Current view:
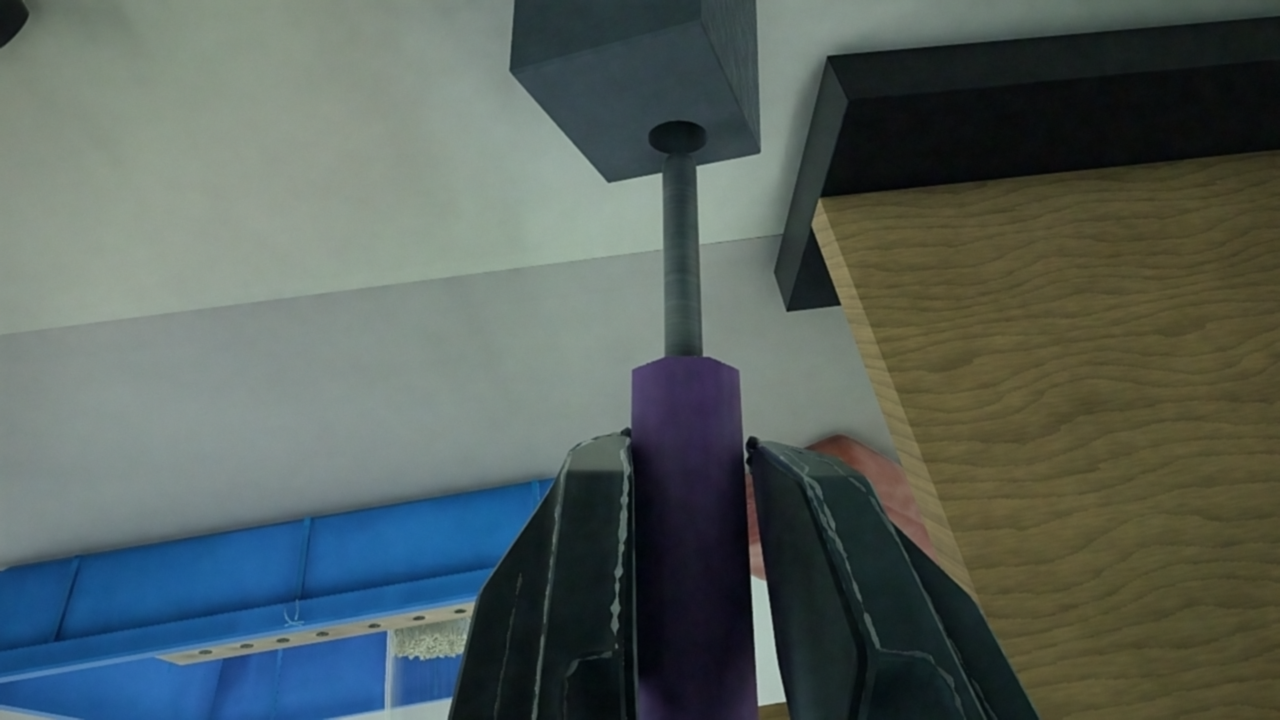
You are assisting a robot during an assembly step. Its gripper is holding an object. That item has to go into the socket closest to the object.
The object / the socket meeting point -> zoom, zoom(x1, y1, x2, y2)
zoom(530, 80, 770, 320)
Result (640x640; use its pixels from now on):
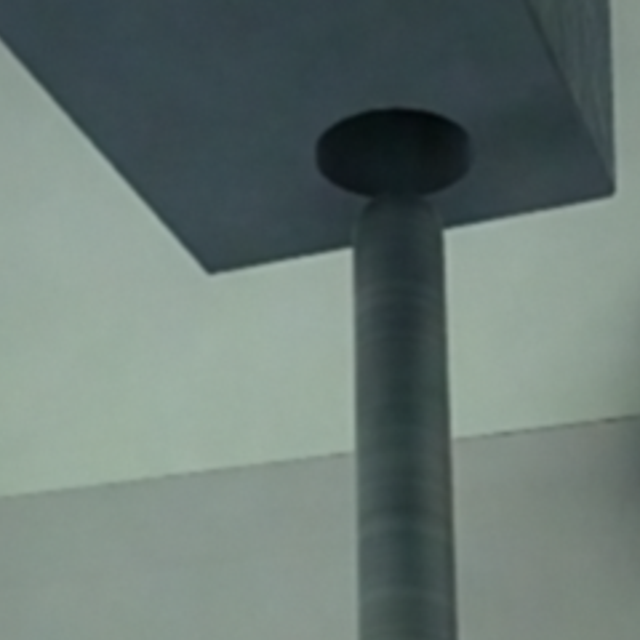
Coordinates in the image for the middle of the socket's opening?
(394, 155)
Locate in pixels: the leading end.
(397, 201)
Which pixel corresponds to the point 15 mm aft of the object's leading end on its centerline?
(401, 393)
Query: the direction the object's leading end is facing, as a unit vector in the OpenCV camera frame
[0.00, -0.92, 0.40]
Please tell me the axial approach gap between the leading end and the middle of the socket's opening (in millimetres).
3.2
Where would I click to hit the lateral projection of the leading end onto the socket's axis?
(394, 198)
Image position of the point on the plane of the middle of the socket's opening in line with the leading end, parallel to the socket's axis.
(397, 158)
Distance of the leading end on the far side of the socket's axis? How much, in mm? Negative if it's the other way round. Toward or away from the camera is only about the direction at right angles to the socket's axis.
+0.4
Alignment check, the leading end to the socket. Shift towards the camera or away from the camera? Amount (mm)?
0.4 mm towards
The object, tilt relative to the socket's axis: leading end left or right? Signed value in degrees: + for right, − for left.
-1
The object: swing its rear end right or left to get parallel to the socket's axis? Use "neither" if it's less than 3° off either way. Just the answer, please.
neither
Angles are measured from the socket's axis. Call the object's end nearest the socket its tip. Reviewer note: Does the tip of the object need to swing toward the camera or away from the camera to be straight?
The tip needs to swing 8° toward the camera.
